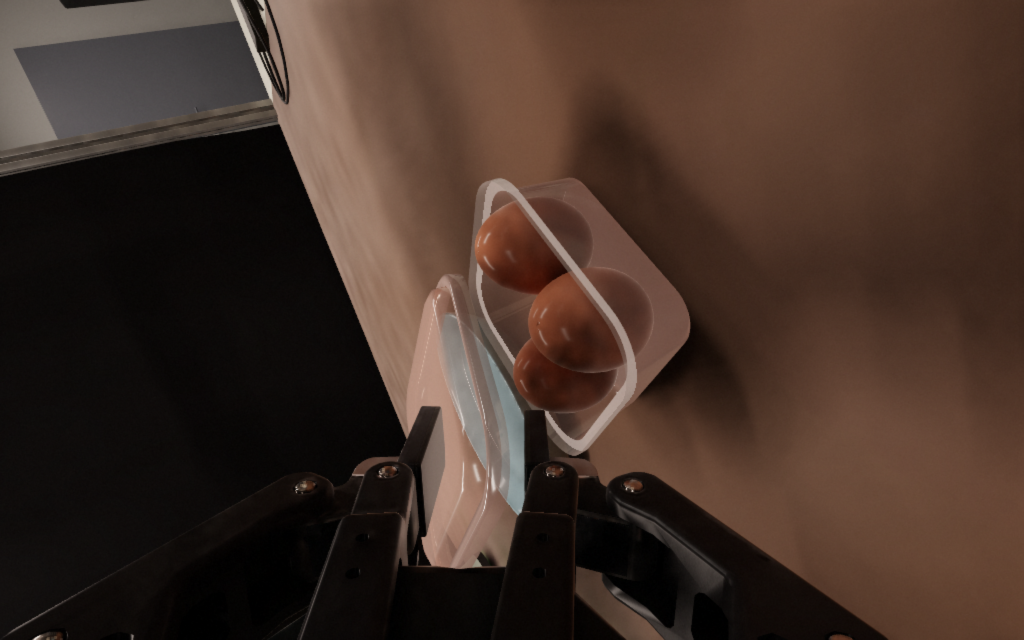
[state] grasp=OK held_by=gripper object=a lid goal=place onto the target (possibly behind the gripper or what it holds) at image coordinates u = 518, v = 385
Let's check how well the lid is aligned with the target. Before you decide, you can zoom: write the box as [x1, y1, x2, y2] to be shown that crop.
[270, 180, 730, 640]
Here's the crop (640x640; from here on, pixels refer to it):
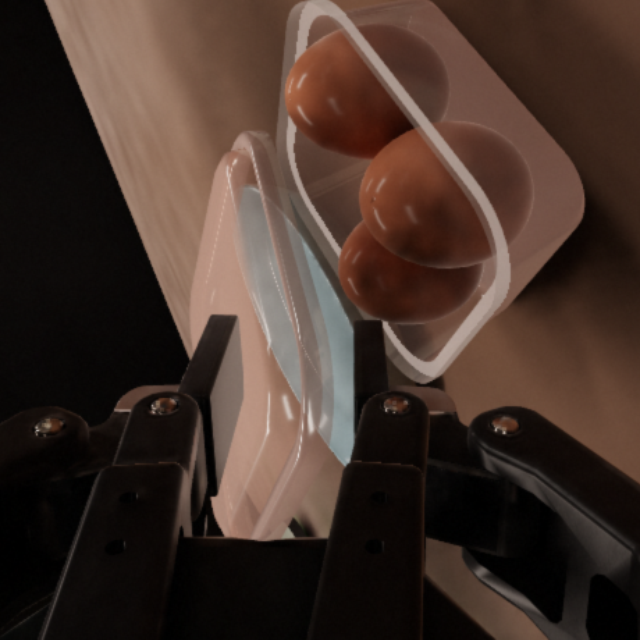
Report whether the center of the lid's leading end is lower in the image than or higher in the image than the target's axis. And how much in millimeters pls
2.6 mm lower
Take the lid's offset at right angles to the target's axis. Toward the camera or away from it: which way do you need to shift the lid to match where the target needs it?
Toward
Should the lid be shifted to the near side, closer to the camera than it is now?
Yes
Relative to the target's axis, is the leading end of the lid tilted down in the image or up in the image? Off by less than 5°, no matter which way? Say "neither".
down
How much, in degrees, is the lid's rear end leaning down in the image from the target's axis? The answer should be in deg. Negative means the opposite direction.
-22
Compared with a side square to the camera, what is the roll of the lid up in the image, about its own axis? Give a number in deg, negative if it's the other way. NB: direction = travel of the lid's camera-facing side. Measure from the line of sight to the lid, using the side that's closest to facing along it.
33
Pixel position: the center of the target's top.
(345, 286)
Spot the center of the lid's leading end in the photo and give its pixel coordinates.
(259, 338)
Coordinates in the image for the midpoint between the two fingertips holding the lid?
(298, 358)
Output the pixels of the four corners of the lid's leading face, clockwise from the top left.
(261, 99), (351, 415), (256, 581), (213, 300)
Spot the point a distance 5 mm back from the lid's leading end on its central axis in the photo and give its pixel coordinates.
(242, 339)
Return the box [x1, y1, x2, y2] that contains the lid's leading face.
[213, 99, 351, 581]
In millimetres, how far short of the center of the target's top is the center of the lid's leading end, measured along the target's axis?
30.6 mm
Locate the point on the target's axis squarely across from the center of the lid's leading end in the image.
(257, 329)
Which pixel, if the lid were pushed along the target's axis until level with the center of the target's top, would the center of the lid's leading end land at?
(345, 295)
